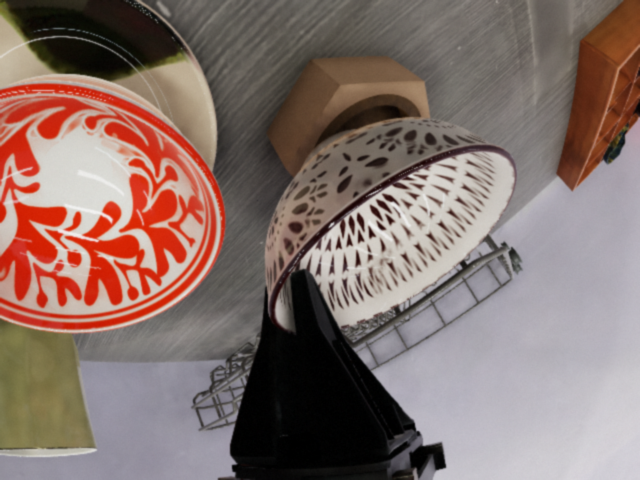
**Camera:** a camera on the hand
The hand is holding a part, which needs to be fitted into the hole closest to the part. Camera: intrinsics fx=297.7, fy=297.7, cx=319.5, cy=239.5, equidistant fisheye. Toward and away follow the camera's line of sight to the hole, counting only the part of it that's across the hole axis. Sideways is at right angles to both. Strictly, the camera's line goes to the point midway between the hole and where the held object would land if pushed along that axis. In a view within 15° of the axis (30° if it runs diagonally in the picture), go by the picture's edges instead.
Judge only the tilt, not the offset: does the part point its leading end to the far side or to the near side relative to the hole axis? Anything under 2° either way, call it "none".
none
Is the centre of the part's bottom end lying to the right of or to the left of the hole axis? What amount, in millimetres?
left, 16.6 mm
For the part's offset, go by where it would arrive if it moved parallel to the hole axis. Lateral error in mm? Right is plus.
-16.6 mm
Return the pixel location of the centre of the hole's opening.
[370, 151]
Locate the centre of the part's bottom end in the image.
[342, 167]
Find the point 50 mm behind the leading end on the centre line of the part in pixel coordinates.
[396, 243]
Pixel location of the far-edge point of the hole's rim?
[386, 175]
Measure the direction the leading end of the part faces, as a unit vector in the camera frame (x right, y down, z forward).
[-0.40, -0.76, 0.52]
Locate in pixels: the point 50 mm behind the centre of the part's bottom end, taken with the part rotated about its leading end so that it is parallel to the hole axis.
[396, 245]
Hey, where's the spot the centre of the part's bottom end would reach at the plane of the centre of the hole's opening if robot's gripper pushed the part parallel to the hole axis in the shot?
[341, 165]
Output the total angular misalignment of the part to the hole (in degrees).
1°
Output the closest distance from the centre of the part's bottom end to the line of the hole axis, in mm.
17.4 mm
